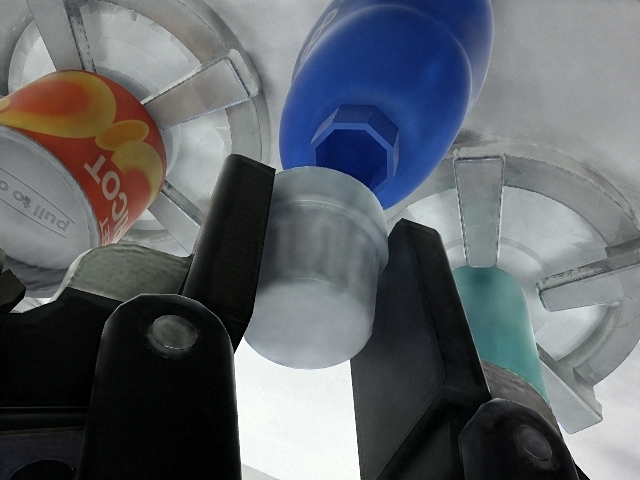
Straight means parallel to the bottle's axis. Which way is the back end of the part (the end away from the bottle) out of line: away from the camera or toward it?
Away from the camera
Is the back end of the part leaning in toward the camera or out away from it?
away
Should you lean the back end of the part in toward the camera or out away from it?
toward
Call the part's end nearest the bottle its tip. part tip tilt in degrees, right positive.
-11
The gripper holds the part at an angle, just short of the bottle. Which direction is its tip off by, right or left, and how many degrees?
Left, 11 degrees
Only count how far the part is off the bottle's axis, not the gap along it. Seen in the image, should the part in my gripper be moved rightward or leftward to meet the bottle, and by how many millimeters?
Rightward, 1.8 mm
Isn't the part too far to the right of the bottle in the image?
No
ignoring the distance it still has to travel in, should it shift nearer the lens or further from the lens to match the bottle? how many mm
further from the lens, 3.7 mm
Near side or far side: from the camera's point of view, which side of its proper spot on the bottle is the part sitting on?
Near side
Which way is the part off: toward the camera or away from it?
Toward the camera, 3.7 mm.
